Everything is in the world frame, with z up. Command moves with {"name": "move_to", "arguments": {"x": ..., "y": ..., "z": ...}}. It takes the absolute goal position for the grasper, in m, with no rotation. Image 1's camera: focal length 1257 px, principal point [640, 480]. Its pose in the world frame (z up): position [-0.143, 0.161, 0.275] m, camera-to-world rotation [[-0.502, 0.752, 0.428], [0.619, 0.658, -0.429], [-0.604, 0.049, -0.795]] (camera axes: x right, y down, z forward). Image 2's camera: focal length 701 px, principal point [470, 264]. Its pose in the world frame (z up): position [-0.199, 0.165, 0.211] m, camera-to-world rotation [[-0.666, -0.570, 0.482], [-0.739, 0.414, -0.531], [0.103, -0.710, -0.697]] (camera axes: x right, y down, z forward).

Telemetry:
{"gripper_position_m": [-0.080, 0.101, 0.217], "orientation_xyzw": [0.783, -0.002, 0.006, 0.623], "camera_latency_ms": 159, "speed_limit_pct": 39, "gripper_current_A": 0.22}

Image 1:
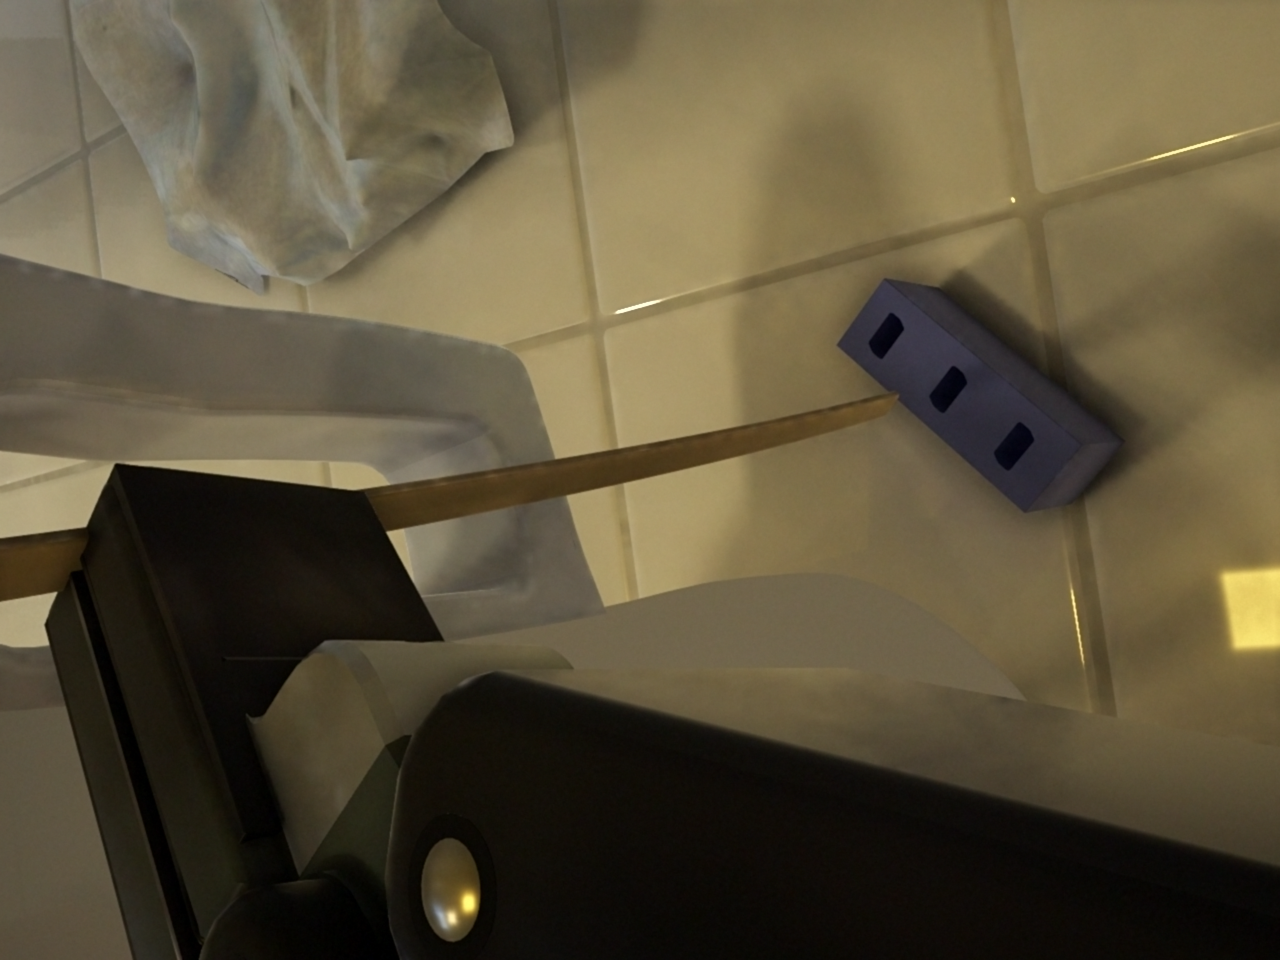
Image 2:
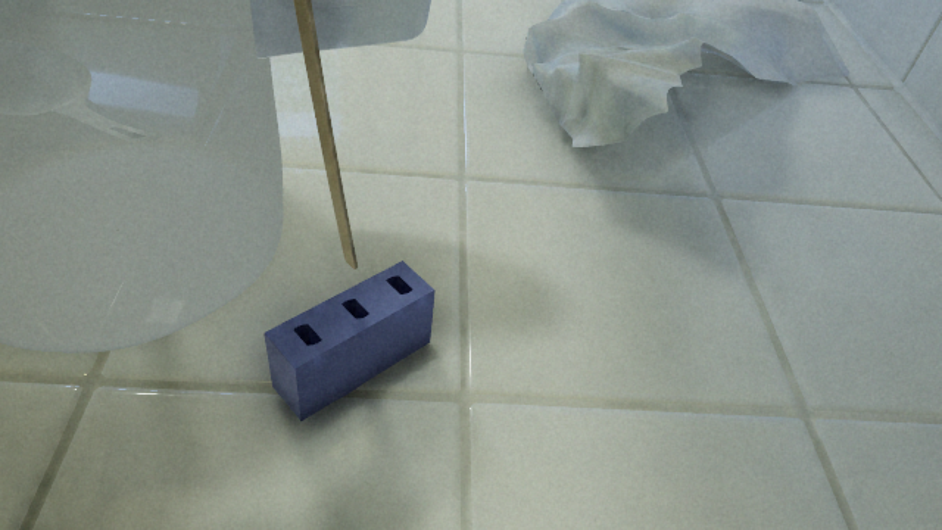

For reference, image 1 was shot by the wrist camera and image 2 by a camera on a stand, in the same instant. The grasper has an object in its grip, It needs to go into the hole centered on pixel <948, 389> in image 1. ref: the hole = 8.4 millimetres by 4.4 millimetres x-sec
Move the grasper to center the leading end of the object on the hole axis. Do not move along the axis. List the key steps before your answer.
Now at [-0.080, 0.101, 0.217]
Move by [-0.006, 0.003, 0.000]
x: -0.080 - 0.006 = -0.086
y: 0.101 + 0.003 = 0.104
z: 0.217 + 0.000 = 0.217
Answer: {"name": "move_to", "arguments": {"x": -0.086, "y": 0.104, "z": 0.217}}
